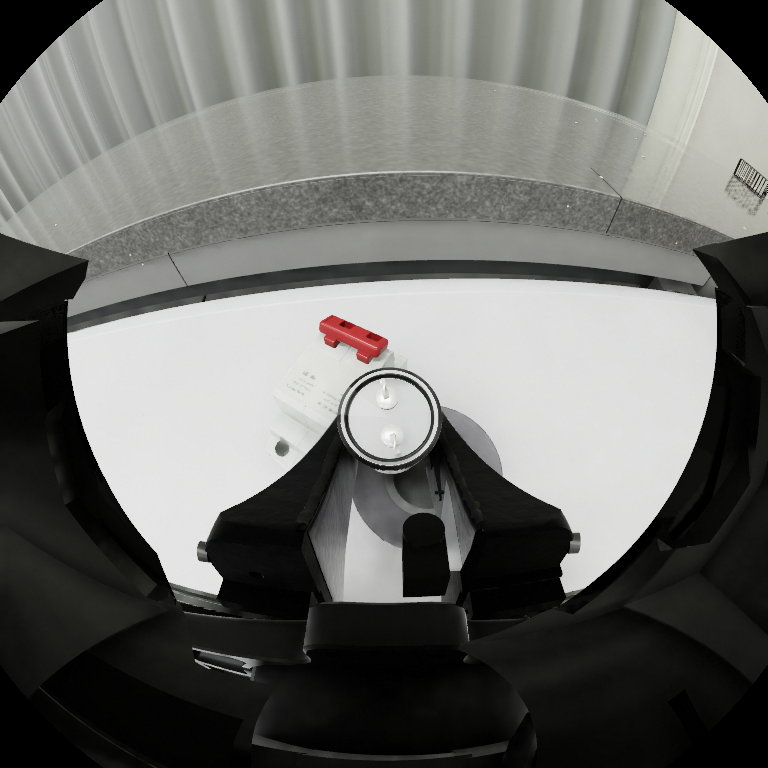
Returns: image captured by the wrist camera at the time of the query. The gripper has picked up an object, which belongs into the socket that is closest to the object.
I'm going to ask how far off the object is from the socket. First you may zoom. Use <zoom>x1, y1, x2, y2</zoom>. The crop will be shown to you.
<zoom>240, 320, 530, 610</zoom>
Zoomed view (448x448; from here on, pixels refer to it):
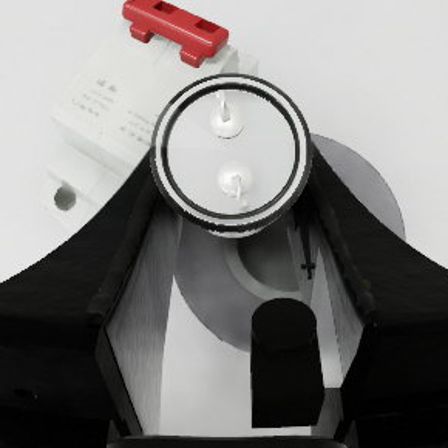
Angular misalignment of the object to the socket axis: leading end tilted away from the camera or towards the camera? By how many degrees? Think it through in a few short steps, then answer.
Leading end at (233, 182)
30 mm back along its center line: (231, 163)
If it were straight, that would be at (230, 131)
The difference has a component of 29.7 px towards the camera
At about 4.65 px/mm, that's 29.7 / 4.65 = 6.4 mm
Its top leans asin(6.4 / 30) = 12° that way, so its leading end points away from the camera
Answer: away, 12 degrees
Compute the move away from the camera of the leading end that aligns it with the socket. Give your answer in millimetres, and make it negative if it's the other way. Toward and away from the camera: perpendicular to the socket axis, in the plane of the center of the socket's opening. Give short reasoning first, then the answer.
Leading end at (233, 182), socket at (290, 238)
Gap along the axis ≈ 18.7 mm
Pushed straight in, it lands at (234, 204)
Its miss has a component of 26.0 px away from the camera
Scale that way ≈ 3.37 px/mm
Offset = 26.0 / 3.37 = 7.7 mm
Answer: -7.7
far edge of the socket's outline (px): (296, 188)
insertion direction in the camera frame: [0.04, 0.49, 0.87]
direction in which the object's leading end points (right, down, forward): [0.03, 0.29, 0.96]
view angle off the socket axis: 15 degrees
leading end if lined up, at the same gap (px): (296, 220)
